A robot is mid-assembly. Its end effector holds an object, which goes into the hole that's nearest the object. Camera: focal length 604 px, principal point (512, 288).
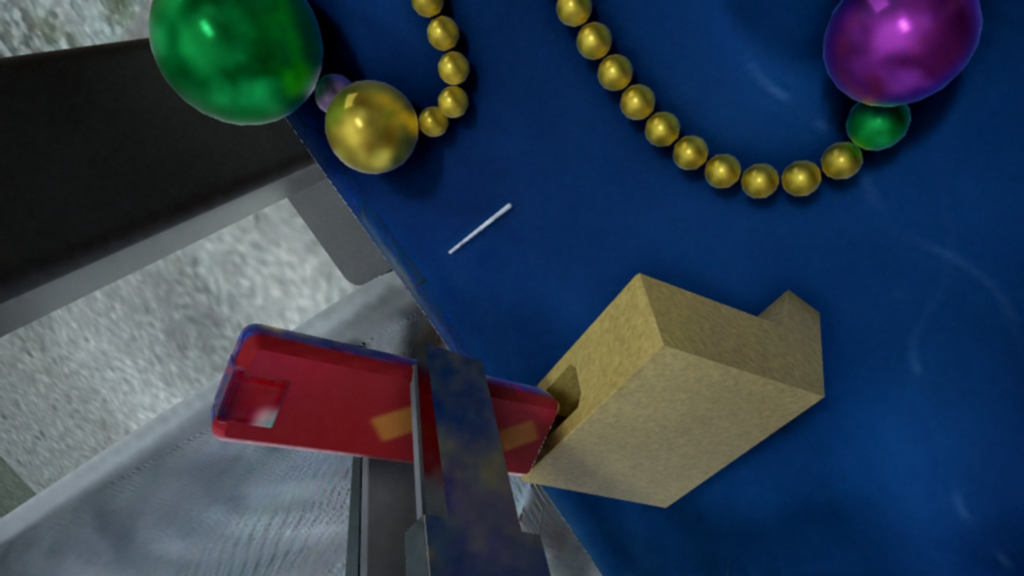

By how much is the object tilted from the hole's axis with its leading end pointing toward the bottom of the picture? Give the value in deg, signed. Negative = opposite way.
-2

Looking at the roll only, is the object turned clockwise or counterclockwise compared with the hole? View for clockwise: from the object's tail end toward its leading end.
Counterclockwise

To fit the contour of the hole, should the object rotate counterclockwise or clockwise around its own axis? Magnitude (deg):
Clockwise, 30°

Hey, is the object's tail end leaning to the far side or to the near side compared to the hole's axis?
Near side

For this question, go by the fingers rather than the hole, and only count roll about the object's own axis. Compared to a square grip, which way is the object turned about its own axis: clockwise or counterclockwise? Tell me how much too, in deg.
Counterclockwise, 25°

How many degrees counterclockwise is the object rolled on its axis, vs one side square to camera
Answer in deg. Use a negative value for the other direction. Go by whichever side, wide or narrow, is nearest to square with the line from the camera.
-25
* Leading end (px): (539, 433)
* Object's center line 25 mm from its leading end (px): (461, 419)
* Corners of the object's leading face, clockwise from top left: (547, 388), (565, 405), (530, 478), (514, 459)
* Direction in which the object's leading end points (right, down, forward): [0.79, 0.27, 0.55]
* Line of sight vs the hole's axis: 61°
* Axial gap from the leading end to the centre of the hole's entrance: 0.0023 m
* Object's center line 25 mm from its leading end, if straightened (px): (454, 414)
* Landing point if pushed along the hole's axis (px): (546, 434)
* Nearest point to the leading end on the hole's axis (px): (545, 405)
